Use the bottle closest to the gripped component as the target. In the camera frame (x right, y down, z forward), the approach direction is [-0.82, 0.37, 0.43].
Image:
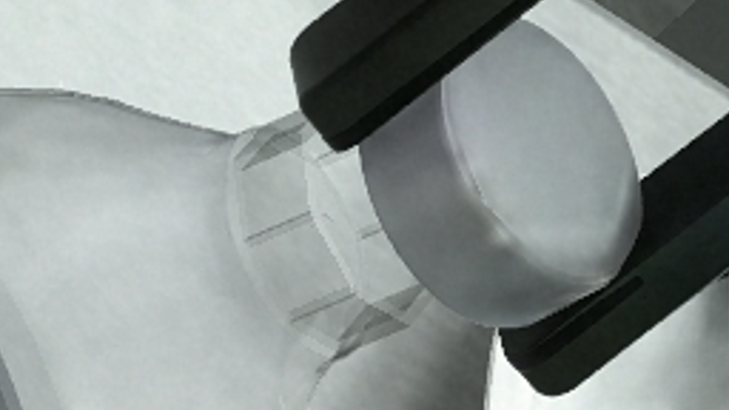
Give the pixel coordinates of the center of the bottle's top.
(371, 210)

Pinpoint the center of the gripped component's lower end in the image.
(457, 194)

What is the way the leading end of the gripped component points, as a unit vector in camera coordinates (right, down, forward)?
[-0.72, 0.41, 0.56]

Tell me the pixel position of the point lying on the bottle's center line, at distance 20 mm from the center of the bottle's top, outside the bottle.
(537, 138)

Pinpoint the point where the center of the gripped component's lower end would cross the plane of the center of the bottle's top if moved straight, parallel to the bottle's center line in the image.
(395, 220)

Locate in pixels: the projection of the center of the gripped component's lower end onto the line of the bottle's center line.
(432, 183)

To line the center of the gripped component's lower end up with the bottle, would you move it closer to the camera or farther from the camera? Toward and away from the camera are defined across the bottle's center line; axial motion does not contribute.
closer

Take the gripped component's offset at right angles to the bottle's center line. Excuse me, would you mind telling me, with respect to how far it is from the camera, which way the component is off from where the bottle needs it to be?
Too far from the camera

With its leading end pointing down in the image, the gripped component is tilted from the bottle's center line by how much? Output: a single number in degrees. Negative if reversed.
4

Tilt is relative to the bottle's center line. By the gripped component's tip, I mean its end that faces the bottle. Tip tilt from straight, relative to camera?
8° away from the camera.

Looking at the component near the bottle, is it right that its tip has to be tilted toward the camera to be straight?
Yes
